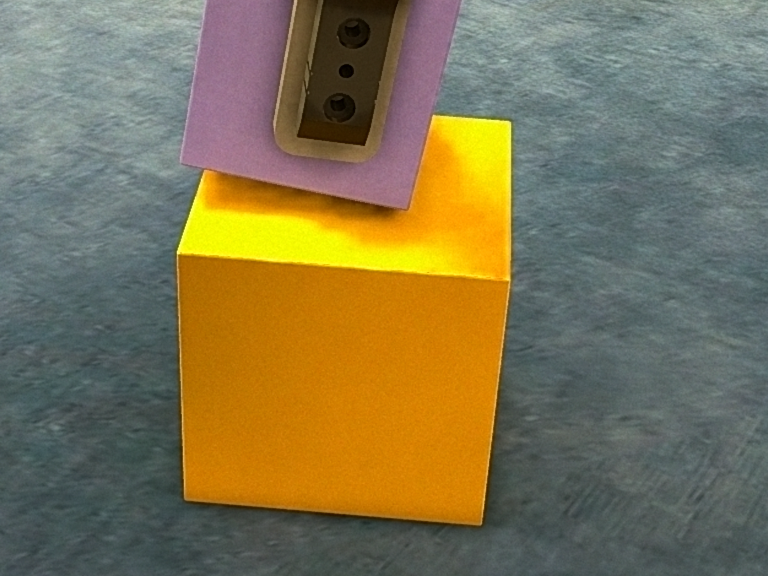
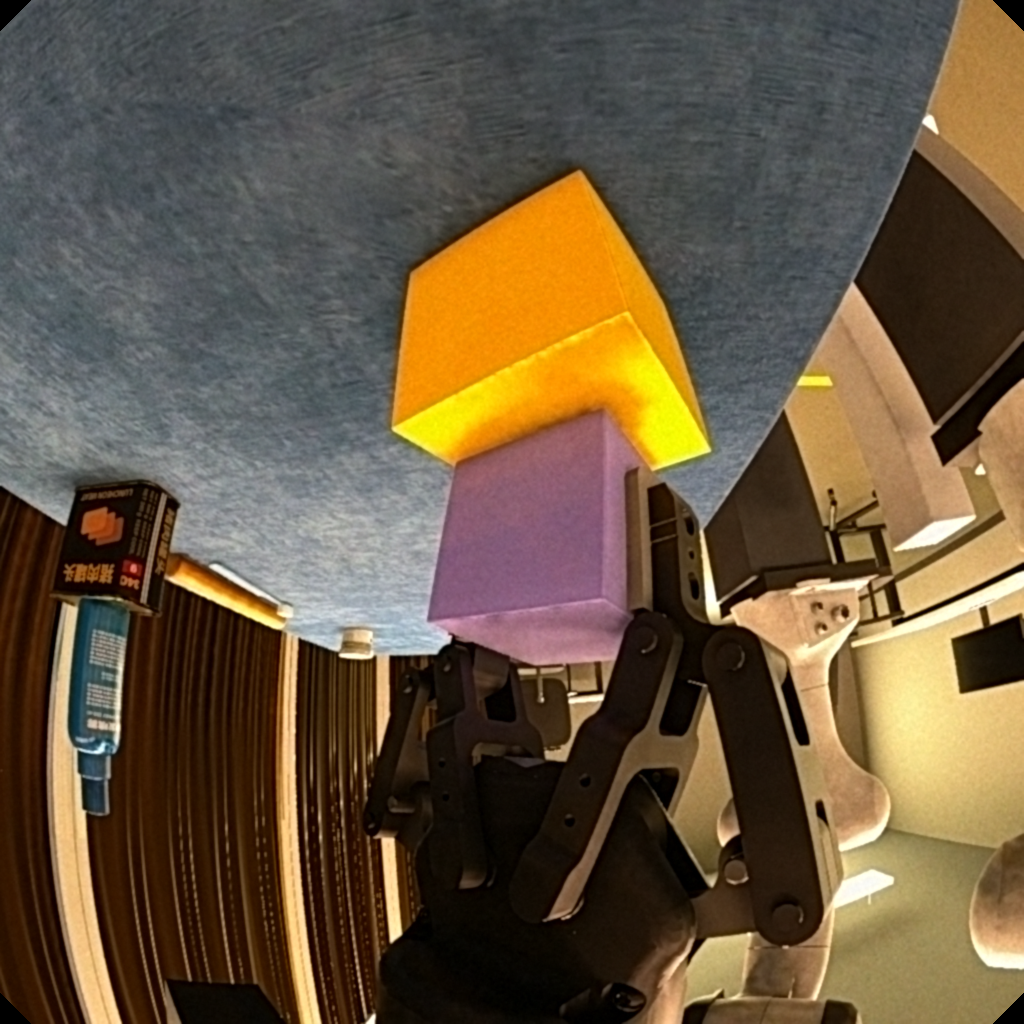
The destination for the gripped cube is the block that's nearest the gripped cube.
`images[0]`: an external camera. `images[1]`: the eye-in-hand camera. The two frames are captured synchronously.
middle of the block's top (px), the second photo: [566, 438]
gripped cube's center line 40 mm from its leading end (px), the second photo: [562, 606]
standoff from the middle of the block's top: 6 mm
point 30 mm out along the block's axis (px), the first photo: [362, 60]
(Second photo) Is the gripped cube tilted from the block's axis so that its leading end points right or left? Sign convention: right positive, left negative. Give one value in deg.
8
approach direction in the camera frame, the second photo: [-0.05, -0.91, 0.41]
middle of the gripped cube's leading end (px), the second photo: [569, 480]
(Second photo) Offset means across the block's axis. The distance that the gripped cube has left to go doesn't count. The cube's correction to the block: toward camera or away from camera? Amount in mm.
Toward camera, 15 mm.
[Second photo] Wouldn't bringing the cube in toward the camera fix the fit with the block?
Yes
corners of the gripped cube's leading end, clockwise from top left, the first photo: [208, 74], [411, 117], [408, 212], [178, 165]
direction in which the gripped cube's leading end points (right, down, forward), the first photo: [-0.21, 0.84, 0.50]
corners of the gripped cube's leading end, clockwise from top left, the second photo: [454, 461], [604, 406], [674, 499], [545, 531]
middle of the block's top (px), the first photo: [357, 181]
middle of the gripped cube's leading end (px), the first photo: [303, 139]
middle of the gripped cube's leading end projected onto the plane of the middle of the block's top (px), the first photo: [302, 161]
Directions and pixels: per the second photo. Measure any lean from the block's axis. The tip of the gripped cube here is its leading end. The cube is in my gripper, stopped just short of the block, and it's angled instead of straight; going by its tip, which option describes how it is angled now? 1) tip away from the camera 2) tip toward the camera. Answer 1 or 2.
1
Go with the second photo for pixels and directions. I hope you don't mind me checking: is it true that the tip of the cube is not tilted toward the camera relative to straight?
Yes
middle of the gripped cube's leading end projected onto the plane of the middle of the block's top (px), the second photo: [567, 464]
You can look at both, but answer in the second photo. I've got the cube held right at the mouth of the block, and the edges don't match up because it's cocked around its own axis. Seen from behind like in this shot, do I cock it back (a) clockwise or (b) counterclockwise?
a
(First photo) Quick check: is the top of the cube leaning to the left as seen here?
No.
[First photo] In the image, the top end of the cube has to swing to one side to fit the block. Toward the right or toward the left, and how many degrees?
Toward the left, 9°
